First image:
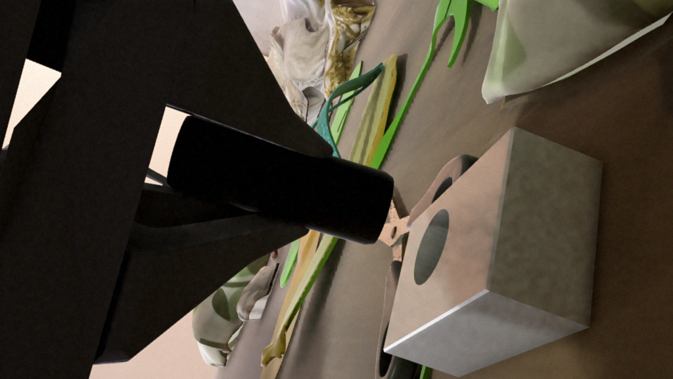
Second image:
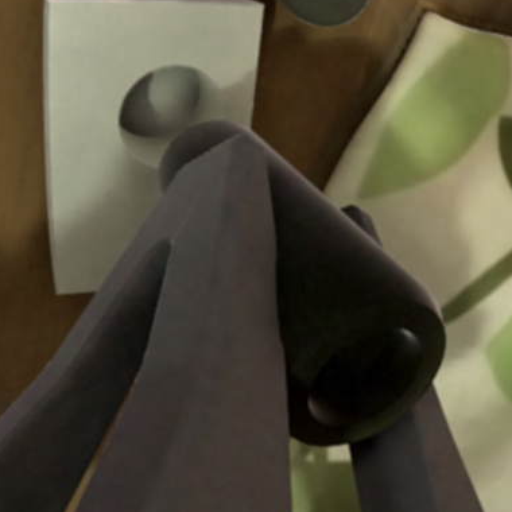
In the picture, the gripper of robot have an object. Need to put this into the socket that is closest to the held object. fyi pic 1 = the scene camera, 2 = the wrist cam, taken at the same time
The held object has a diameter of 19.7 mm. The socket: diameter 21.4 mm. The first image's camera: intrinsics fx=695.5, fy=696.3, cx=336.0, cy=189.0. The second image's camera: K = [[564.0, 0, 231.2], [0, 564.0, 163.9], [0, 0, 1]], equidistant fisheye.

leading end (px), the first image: (382, 210)
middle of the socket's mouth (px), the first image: (430, 246)
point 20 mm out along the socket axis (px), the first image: (361, 221)
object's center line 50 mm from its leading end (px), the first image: (194, 154)
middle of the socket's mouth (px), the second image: (173, 118)
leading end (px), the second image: (211, 171)
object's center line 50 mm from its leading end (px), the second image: (346, 353)
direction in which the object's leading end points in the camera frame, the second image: [-0.30, -0.34, 0.89]
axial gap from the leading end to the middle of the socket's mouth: 16.3 mm
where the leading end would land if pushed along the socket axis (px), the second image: (186, 138)
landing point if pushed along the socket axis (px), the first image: (439, 231)
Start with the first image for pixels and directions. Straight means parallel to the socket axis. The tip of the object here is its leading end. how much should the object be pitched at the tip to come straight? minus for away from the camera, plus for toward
-2°
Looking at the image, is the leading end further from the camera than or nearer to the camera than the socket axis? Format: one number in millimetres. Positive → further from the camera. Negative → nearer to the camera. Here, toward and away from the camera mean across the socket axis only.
-2.3
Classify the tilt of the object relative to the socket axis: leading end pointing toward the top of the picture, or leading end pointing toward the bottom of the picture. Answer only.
up
